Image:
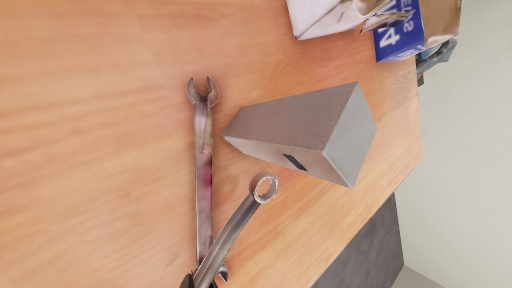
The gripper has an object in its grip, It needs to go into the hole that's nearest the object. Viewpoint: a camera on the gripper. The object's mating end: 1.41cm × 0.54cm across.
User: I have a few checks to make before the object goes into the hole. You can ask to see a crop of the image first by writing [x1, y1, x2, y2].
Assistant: [170, 38, 420, 288]
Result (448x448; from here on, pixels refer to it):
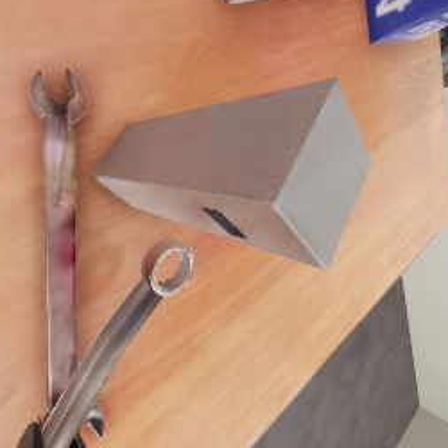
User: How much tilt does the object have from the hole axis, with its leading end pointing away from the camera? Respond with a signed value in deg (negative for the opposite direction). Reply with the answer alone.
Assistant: -6
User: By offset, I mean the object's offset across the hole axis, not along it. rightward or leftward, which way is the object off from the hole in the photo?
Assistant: leftward
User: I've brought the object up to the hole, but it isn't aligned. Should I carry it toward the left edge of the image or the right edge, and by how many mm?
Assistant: The right edge, 7.1 mm
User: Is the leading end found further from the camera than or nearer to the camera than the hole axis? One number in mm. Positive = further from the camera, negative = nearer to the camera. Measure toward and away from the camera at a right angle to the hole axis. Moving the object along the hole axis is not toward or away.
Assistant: -6.9
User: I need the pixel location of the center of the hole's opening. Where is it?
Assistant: x=225, y=223
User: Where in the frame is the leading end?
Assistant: x=183, y=242
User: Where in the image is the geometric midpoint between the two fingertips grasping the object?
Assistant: x=47, y=419
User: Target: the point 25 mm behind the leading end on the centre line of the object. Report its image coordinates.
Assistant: x=131, y=332
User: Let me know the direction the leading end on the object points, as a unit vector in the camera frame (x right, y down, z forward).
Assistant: [0.52, -0.84, 0.13]
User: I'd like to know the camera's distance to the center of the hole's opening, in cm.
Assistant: 7.9 cm
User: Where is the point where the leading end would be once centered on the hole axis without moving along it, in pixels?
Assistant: x=205, y=259
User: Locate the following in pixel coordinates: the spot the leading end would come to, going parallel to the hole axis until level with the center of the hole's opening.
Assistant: x=205, y=205
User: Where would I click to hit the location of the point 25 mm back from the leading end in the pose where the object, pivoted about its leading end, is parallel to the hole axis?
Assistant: x=130, y=335
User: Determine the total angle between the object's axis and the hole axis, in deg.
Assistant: 6
